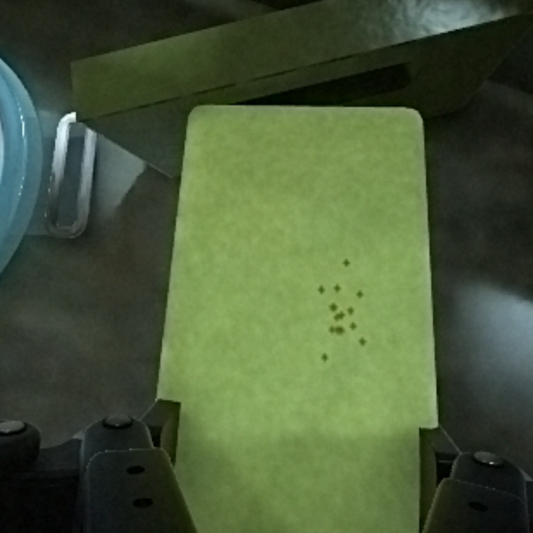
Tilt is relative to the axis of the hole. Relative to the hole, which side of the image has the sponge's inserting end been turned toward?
Right

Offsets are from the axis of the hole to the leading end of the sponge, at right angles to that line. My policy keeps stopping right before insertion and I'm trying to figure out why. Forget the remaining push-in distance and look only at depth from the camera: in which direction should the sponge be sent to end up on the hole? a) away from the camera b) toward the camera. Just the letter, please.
a

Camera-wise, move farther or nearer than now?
Farther

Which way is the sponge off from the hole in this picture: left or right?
left

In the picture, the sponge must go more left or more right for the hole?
More right

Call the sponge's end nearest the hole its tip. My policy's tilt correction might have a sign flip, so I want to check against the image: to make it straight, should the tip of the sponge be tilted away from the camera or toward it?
The tip should be tilted toward the camera.
